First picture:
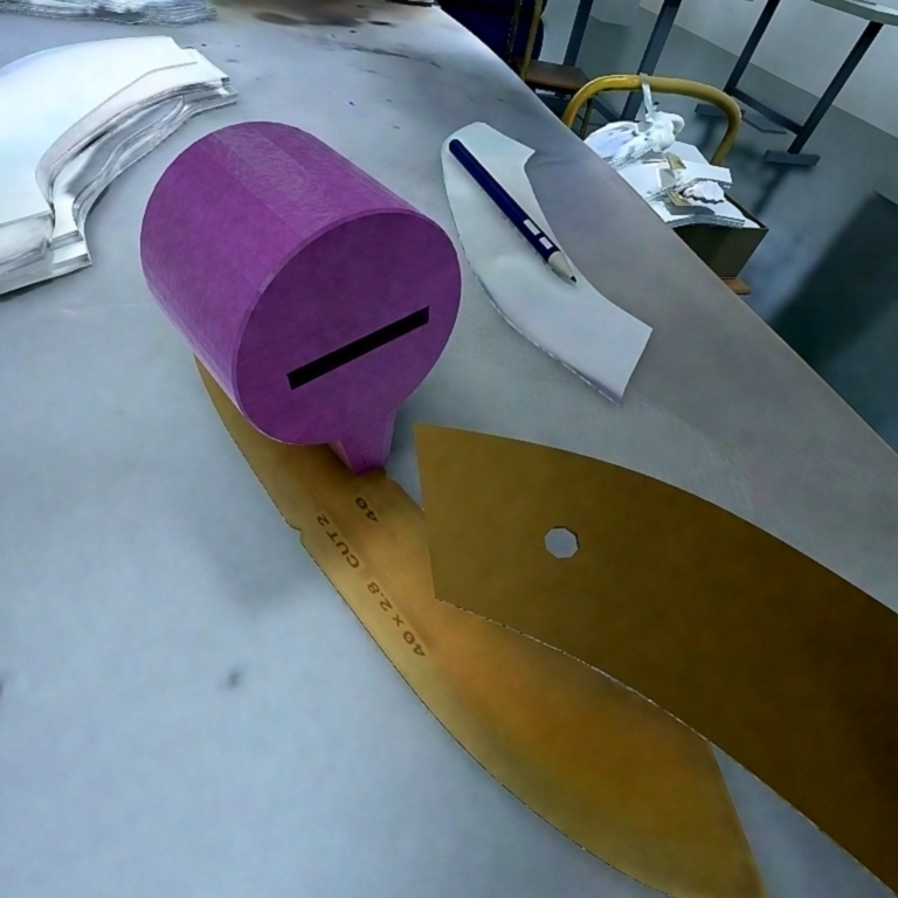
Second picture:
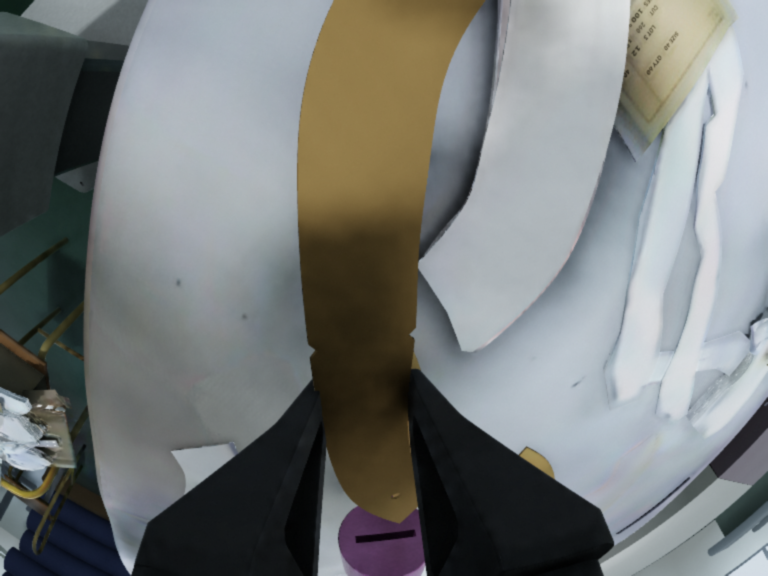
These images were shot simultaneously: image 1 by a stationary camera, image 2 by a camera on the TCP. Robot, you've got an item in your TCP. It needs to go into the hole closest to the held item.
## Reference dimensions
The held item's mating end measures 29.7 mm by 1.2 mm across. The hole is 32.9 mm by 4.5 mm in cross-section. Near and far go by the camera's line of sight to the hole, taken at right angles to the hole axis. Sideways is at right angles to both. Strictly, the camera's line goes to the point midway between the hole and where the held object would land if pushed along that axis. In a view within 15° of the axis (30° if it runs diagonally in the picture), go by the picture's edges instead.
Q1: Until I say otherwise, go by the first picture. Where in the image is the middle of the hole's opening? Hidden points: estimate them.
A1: (364,345)
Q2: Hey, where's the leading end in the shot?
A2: (413,423)
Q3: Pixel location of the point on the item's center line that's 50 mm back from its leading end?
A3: (658,667)
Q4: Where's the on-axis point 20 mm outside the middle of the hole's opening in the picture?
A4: (429,408)
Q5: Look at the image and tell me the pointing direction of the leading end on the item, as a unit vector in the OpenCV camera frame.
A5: [-0.66, -0.65, 0.37]
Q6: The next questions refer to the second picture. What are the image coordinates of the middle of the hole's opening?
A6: (385,536)
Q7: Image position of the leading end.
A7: (399,522)
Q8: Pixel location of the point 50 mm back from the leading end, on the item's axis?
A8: (404,469)
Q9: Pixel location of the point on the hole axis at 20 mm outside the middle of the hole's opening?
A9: (387,522)
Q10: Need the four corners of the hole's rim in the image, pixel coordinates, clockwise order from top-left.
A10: (355,536), (414,529), (416,536), (356,543)
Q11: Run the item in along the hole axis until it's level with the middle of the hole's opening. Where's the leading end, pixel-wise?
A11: (396,538)
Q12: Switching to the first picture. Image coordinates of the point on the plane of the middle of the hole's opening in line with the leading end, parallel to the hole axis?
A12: (338,349)
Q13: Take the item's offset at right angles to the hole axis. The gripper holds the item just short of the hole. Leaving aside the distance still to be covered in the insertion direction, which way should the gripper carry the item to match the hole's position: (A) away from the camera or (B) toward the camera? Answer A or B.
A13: A
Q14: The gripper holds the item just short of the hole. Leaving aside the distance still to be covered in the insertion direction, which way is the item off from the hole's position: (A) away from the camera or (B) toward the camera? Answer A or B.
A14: B
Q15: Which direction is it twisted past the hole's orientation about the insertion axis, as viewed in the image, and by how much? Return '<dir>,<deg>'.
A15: counterclockwise,11
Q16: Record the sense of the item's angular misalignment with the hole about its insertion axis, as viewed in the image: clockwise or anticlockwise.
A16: anticlockwise
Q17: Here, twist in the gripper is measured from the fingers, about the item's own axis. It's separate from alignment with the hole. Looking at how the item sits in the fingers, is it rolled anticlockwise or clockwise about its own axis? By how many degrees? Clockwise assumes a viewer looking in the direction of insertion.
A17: anticlockwise, 17 degrees
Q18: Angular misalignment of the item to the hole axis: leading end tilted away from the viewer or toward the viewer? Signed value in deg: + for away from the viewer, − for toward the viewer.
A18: -1
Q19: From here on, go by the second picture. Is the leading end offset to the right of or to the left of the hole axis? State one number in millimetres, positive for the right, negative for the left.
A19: 6.0
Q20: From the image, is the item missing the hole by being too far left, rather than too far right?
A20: No
